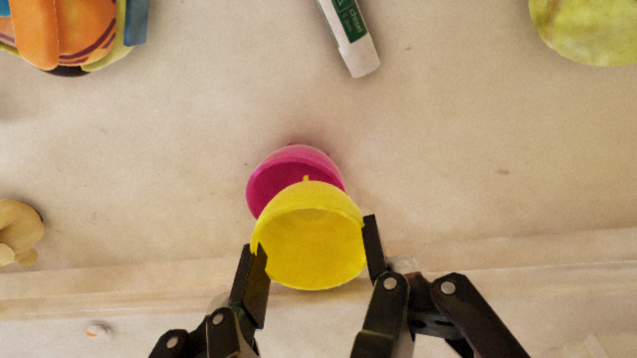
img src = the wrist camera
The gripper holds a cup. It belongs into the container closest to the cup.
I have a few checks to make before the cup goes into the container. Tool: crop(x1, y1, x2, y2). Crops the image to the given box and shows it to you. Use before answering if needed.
crop(200, 50, 450, 300)
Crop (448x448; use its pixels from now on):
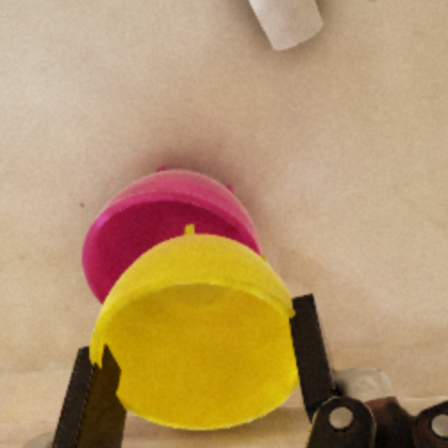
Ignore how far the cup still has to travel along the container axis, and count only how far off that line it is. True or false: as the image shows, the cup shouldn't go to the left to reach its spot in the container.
False
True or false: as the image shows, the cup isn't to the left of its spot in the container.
True
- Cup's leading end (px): (201, 281)
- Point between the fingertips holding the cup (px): (203, 334)
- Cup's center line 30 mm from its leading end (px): (199, 349)
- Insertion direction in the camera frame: [0.08, -0.55, 0.83]
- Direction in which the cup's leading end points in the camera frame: [0.00, -0.56, 0.83]
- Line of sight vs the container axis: 39°
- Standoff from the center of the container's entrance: 2.4 mm
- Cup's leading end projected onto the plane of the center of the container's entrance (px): (201, 276)
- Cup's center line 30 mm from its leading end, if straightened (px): (190, 349)
